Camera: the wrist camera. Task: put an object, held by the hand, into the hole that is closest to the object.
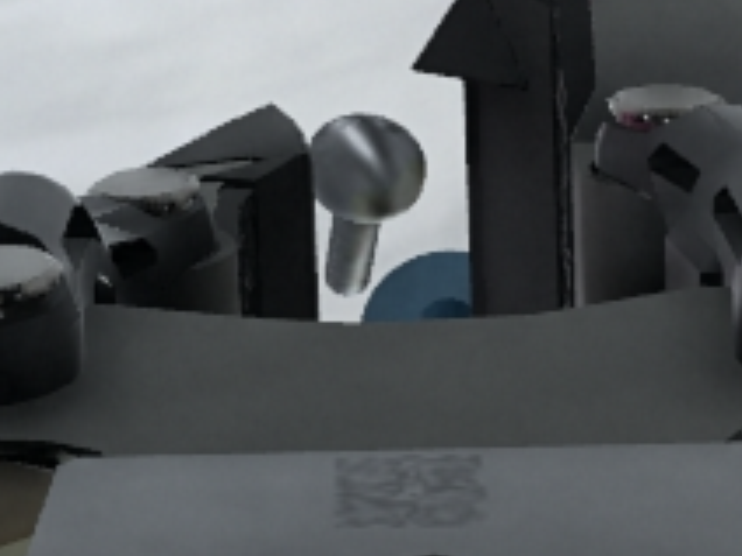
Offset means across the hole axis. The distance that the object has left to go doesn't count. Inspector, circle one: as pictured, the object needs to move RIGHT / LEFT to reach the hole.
Right
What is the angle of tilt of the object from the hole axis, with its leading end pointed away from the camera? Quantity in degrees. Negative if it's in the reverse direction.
4
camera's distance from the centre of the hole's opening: 20.9 cm
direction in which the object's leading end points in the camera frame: [-0.05, 0.68, 0.74]
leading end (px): (346, 278)
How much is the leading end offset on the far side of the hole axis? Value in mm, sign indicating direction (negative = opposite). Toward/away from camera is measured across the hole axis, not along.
-1.5
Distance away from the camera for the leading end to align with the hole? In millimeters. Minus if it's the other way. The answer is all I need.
1.5
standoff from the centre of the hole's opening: 14.8 mm
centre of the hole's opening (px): (447, 324)
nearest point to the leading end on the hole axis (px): (433, 248)
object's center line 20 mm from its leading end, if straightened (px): (318, 163)
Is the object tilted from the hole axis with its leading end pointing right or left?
left
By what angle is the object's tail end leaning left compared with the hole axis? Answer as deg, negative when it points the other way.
-12
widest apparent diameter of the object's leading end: 46 px
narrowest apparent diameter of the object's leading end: 40 px
